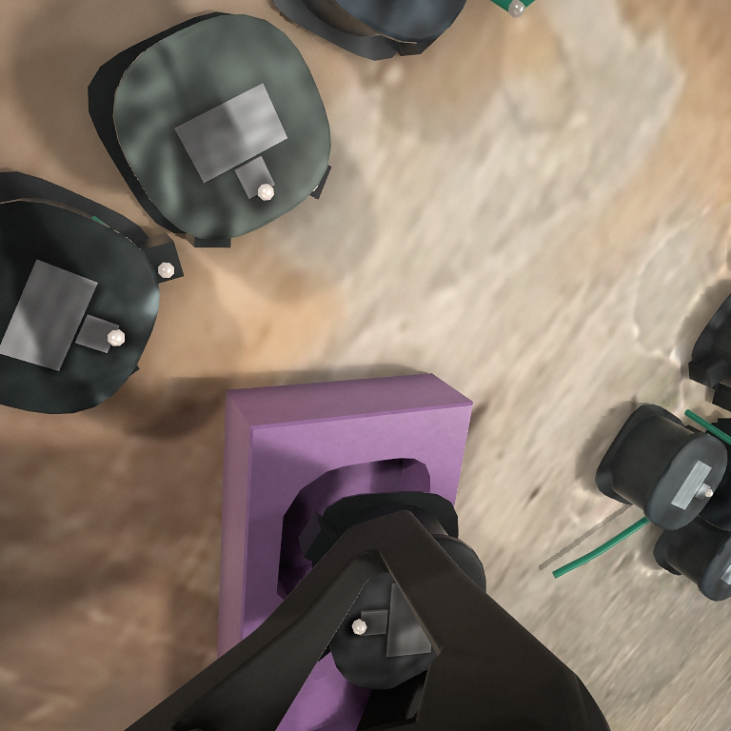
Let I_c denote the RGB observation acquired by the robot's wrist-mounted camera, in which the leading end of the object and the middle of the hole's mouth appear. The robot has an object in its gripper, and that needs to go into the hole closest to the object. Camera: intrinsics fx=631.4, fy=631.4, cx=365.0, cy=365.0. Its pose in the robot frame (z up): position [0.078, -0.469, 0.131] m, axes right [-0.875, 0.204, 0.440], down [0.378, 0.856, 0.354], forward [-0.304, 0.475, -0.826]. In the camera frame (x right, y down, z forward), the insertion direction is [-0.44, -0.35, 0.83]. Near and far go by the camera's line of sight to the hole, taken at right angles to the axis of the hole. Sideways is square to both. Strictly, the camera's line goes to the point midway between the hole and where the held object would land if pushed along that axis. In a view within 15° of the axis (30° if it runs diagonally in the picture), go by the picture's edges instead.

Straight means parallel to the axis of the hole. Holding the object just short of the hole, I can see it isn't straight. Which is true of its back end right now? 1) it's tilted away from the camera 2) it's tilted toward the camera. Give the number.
2
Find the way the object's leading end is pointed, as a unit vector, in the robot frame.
[-0.17, 0.21, -0.96]
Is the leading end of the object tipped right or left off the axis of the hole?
Right
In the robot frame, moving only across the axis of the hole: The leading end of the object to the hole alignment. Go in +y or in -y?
-y
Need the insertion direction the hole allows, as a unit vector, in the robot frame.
[0.00, 0.00, -1.00]
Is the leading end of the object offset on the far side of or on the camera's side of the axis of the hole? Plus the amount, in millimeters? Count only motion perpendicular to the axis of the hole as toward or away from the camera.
4.1 mm to the far side
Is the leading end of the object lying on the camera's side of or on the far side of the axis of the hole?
Far side
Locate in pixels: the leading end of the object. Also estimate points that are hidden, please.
(377, 563)
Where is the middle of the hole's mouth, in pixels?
(357, 531)
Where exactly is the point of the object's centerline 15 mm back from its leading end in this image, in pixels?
(394, 600)
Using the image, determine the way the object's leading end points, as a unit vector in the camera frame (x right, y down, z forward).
[-0.23, -0.23, 0.95]
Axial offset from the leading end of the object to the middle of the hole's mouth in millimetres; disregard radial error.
7.9 mm
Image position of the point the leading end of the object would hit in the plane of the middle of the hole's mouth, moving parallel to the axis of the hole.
(362, 543)
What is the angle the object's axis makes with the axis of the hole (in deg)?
16
